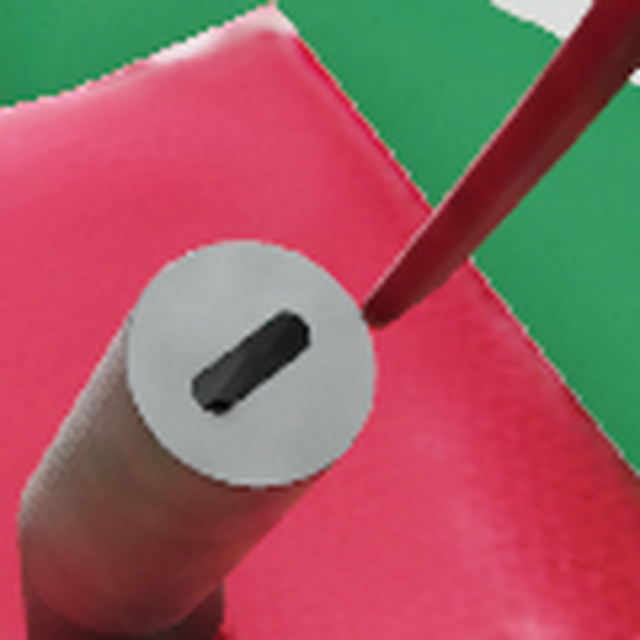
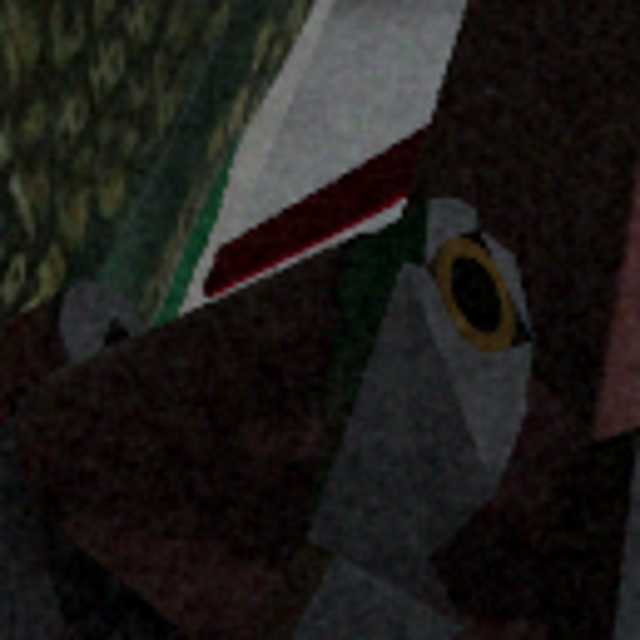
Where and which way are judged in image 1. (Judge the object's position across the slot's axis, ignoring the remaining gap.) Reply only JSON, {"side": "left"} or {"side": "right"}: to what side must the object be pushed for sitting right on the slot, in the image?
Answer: {"side": "left"}

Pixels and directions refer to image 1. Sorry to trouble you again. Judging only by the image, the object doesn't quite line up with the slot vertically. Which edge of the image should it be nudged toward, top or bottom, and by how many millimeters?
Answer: Top, 1.0 mm

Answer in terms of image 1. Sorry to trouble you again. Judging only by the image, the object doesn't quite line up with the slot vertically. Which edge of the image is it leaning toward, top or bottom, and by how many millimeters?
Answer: Bottom, 1.0 mm
